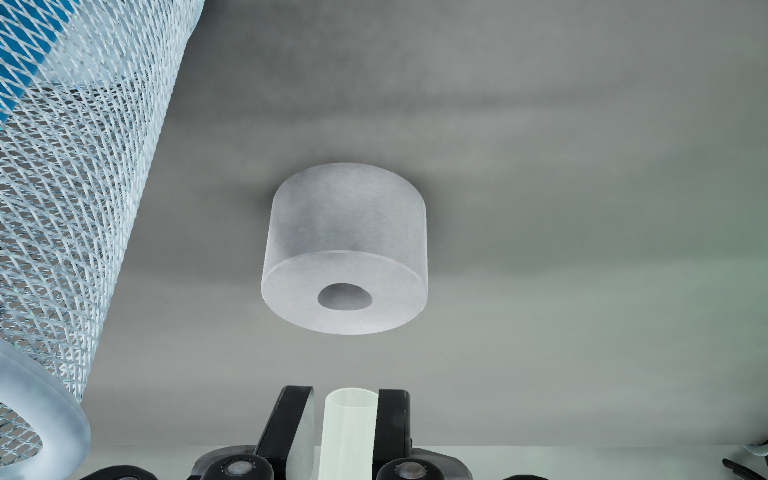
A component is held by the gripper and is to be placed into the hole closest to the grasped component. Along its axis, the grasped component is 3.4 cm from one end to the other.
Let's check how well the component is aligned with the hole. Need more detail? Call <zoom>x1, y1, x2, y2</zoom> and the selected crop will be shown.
<zoom>150, 150, 480, 480</zoom>
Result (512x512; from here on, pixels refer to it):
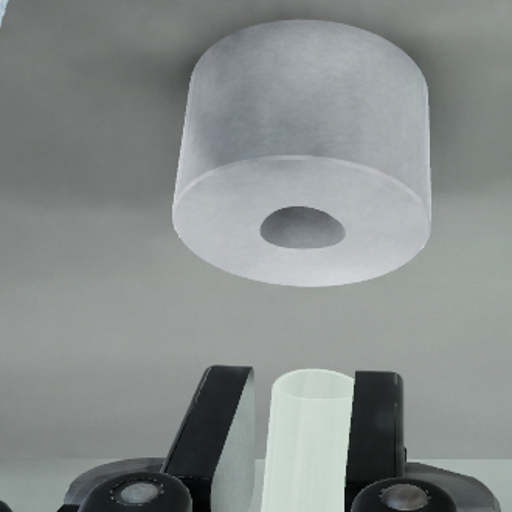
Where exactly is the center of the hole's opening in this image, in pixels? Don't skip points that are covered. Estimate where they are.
(302, 229)
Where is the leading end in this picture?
(318, 386)
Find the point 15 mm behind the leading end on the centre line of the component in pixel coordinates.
(312, 479)
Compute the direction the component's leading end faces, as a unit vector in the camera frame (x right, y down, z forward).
[0.04, -0.83, 0.55]
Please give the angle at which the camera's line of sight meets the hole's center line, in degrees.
61°
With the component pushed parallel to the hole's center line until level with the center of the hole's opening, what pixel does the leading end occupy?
(325, 216)
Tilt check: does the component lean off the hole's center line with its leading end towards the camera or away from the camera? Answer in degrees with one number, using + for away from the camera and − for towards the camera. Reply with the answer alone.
-1
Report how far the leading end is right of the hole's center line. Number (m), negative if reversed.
0.004
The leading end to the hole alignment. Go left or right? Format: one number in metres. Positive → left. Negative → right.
0.004
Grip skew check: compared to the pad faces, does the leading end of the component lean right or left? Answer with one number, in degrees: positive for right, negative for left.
0
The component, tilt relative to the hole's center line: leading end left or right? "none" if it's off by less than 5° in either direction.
none
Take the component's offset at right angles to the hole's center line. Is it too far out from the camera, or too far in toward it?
Too far in toward the camera, 5 mm.
